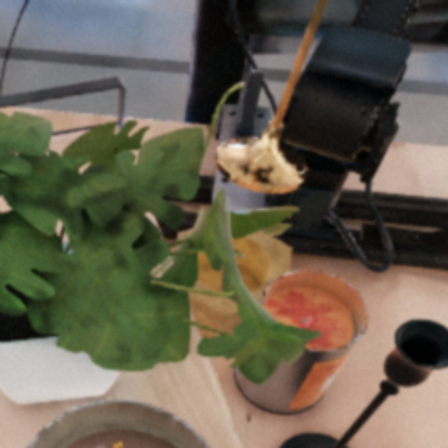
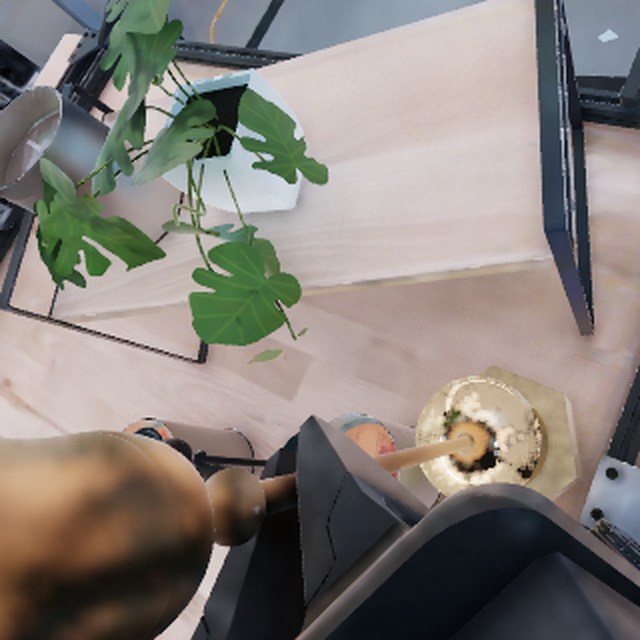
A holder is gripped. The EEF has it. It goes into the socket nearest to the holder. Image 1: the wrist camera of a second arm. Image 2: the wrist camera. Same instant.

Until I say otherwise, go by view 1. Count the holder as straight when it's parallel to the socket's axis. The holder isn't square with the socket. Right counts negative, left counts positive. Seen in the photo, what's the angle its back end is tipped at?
-4°
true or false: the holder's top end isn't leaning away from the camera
false
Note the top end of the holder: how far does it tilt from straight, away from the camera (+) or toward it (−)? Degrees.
9°
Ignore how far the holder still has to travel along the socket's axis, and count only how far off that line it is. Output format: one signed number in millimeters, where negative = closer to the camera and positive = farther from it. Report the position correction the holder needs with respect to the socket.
-11
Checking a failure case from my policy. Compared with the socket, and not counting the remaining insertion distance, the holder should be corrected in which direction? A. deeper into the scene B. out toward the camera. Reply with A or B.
B
